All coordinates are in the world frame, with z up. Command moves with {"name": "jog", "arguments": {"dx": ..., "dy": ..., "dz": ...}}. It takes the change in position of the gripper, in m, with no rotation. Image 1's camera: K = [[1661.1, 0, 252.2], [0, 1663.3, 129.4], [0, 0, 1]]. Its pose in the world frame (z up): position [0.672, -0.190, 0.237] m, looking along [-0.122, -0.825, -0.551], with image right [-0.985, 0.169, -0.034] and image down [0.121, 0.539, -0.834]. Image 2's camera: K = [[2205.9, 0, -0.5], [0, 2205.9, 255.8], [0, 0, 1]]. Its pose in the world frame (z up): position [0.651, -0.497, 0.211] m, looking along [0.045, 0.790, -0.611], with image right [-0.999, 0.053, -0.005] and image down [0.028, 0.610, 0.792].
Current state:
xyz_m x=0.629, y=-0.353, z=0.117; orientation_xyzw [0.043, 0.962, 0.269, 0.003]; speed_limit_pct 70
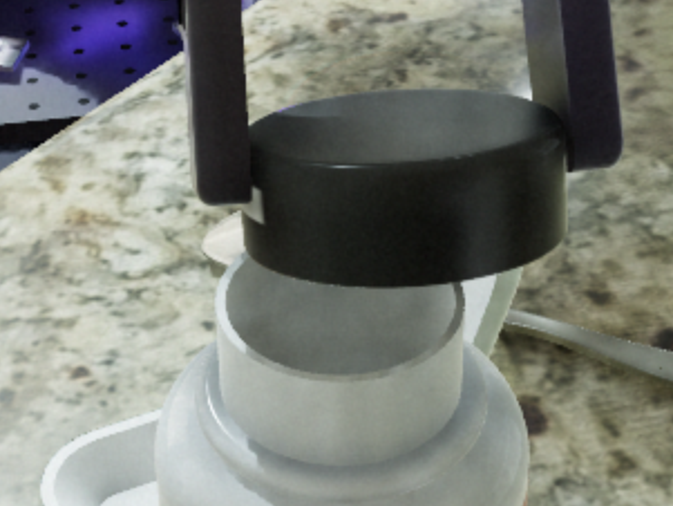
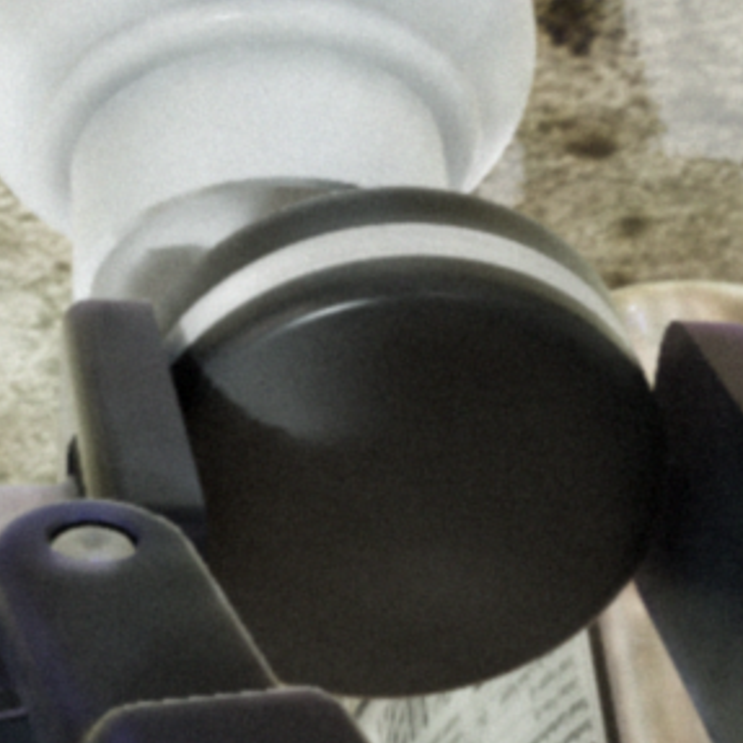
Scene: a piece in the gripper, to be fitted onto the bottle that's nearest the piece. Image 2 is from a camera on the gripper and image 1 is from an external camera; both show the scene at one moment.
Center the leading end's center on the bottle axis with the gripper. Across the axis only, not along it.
{"name": "jog", "arguments": {"dx": 0.008, "dy": -0.001, "dz": 0.000}}

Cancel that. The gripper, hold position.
{"name": "jog", "arguments": {"dx": 0.000, "dy": 0.000, "dz": 0.000}}
